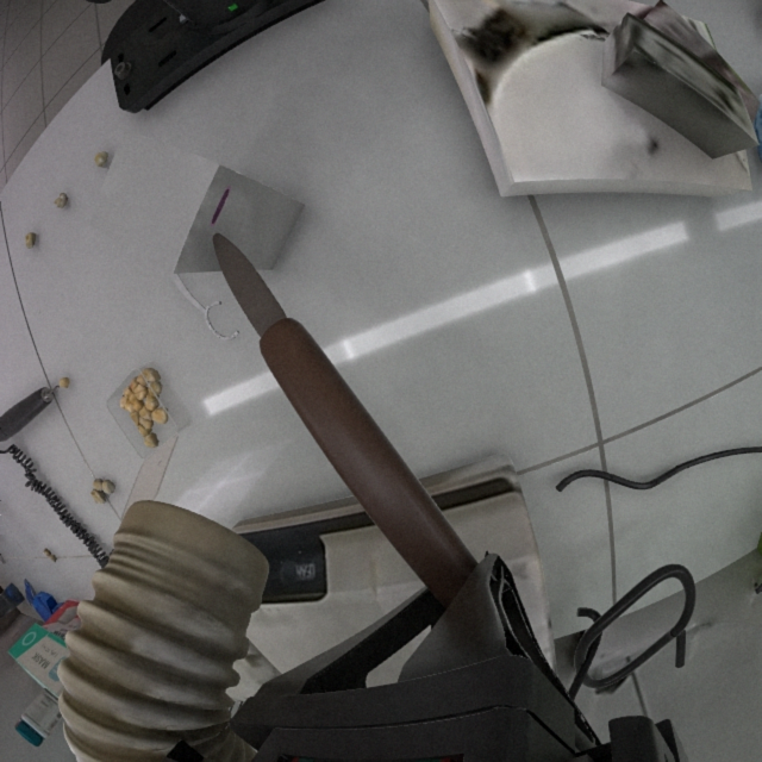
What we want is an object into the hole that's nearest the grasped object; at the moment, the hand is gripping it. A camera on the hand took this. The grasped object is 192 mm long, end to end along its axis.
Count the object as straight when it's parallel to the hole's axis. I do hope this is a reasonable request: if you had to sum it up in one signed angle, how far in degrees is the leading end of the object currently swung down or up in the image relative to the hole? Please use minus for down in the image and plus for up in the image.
+24°
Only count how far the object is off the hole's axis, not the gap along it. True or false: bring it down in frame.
False
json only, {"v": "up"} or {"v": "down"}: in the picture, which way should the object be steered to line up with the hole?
{"v": "up"}
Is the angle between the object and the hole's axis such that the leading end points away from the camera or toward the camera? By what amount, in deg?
away, 8°
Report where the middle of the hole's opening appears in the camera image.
(220, 206)
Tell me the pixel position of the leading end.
(214, 234)
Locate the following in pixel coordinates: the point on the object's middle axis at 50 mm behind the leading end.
(287, 348)
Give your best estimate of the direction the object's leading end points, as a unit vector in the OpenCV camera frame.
[-0.58, -0.81, 0.04]
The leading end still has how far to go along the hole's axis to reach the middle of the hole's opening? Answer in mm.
4.4 mm
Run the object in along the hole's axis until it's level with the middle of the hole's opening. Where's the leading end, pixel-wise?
(205, 230)
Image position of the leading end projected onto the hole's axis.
(229, 210)
